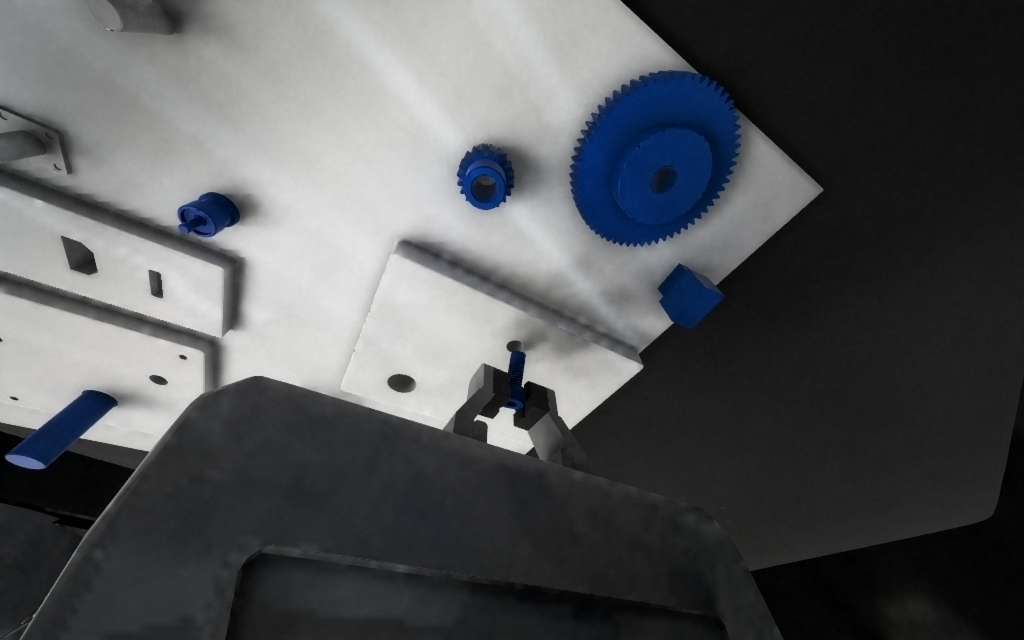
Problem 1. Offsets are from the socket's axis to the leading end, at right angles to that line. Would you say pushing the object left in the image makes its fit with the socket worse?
No
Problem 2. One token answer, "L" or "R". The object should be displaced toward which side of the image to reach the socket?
L
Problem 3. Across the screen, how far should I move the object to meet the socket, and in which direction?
2 mm to the left
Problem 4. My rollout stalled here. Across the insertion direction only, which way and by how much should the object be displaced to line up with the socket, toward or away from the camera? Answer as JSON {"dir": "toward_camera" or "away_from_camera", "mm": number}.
{"dir": "toward_camera", "mm": 1}
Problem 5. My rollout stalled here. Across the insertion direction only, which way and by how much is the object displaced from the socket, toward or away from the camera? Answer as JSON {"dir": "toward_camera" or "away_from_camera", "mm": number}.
{"dir": "away_from_camera", "mm": 1}
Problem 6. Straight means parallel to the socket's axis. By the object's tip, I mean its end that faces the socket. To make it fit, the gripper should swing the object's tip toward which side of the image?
Left
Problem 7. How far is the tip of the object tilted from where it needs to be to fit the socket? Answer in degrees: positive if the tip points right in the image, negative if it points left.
+10.2°
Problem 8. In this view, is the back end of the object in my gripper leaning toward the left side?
Yes
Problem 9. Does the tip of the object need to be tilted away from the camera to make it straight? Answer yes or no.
yes
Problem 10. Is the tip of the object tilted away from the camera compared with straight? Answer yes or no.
no
